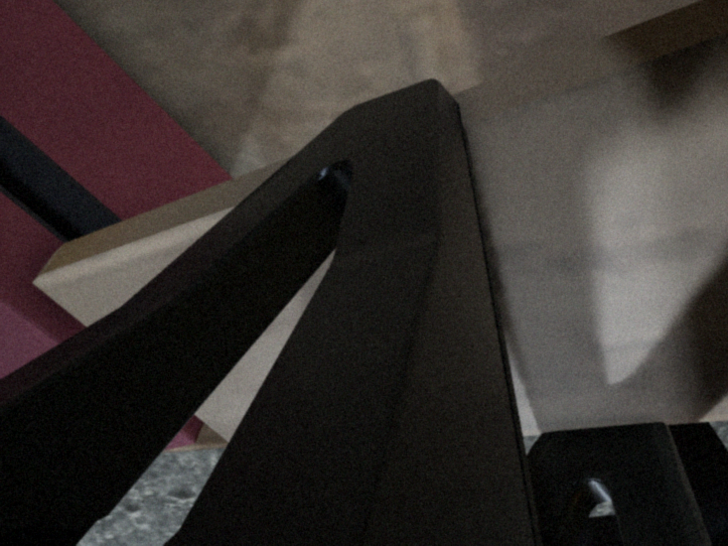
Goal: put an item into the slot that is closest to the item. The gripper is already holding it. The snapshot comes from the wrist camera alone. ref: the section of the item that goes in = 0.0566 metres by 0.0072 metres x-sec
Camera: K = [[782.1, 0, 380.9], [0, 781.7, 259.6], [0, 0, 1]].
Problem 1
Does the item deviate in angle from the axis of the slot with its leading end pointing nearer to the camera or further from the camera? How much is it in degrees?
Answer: 0 deg

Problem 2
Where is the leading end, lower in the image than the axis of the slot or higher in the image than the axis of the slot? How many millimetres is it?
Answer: 29.5 mm lower

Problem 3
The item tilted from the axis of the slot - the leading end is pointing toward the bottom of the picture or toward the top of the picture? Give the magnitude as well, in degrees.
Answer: 5 deg up

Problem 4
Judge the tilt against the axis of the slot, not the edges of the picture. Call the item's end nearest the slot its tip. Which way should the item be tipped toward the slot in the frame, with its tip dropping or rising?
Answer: dropping
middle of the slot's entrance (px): (84, 223)
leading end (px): (157, 363)
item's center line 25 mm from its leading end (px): (253, 344)
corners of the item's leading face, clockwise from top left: (52, 250), (258, 427), (245, 457), (29, 282)
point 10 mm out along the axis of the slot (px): (114, 206)
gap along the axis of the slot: 7.2 mm
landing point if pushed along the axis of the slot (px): (134, 371)
